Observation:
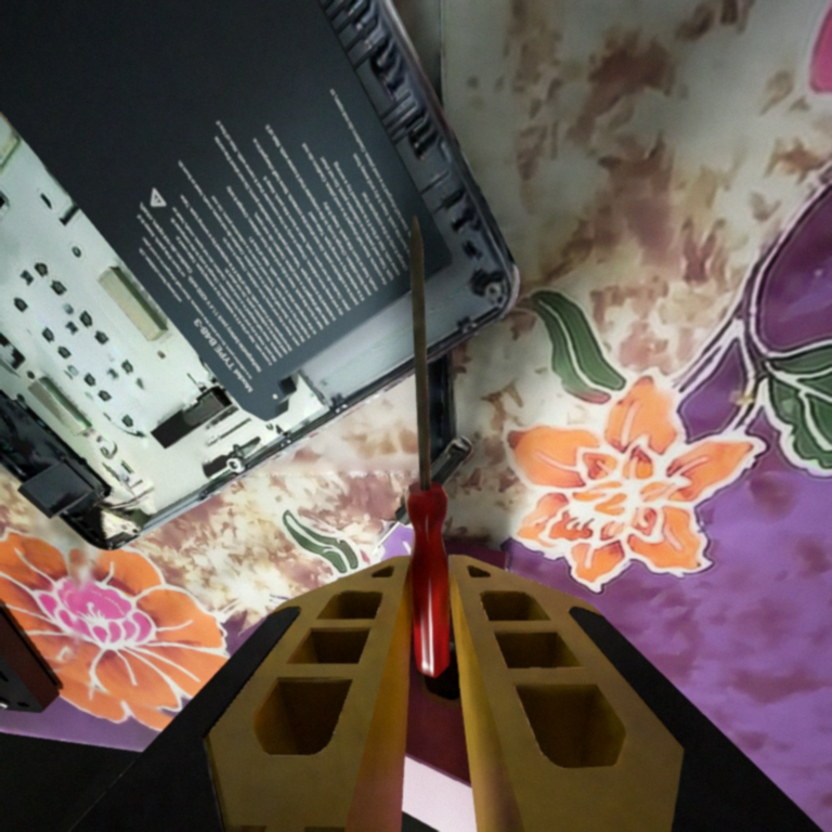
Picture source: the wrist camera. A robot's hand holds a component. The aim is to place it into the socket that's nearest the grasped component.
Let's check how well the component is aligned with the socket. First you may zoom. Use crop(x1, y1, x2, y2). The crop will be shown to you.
crop(320, 530, 540, 750)
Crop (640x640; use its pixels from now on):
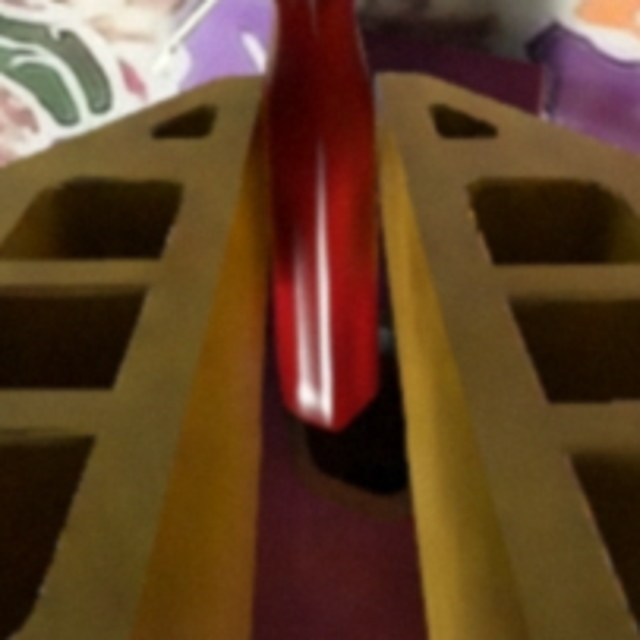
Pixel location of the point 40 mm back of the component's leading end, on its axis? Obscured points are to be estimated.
(314, 57)
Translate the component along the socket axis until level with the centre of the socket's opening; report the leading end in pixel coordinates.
(332, 436)
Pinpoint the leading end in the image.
(328, 392)
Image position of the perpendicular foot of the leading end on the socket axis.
(368, 358)
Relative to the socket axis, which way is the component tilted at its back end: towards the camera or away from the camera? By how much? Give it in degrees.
Away, 6°
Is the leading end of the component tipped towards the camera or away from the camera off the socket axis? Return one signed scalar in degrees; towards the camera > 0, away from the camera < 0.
6
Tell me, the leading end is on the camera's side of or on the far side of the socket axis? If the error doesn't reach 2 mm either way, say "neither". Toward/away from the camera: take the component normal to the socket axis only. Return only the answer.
Camera's side
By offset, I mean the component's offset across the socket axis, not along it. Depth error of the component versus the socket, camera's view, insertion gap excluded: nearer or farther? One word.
nearer
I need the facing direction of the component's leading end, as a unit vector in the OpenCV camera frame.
[0.04, 0.97, 0.24]
